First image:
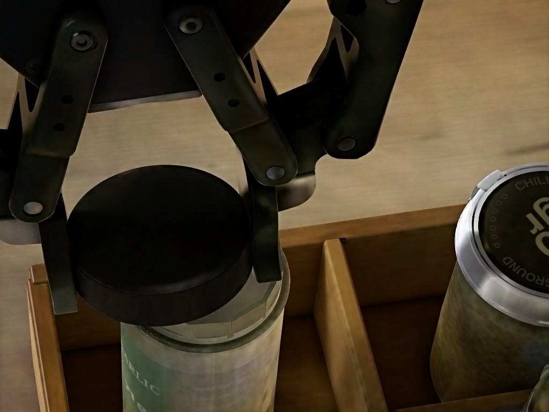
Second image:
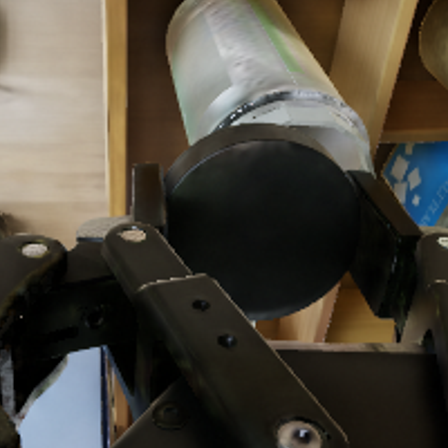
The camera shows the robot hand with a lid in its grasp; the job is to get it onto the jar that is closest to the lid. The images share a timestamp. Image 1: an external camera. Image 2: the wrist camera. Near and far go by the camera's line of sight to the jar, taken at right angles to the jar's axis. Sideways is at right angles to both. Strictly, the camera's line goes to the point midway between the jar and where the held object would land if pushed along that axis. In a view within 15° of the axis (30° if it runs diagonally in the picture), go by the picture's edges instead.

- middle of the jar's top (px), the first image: [203, 256]
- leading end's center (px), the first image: [161, 258]
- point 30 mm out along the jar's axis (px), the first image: [206, 193]
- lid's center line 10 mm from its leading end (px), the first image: [158, 232]
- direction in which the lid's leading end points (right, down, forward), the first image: [0.04, 0.72, 0.69]
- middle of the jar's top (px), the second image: [292, 191]
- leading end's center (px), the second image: [250, 215]
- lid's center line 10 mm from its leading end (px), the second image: [258, 233]
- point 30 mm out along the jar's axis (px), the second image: [327, 269]
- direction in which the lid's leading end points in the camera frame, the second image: [-0.03, -0.41, 0.91]
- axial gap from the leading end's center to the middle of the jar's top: 6.0 mm
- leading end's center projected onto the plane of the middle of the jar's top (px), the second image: [246, 201]
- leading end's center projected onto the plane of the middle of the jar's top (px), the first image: [161, 270]
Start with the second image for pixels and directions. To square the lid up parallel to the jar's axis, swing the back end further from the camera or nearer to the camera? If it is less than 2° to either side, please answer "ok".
further
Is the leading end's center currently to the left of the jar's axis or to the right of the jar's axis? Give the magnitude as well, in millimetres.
12.1 mm left
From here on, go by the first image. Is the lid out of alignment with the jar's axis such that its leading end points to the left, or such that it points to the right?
right
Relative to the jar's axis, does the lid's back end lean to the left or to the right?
left
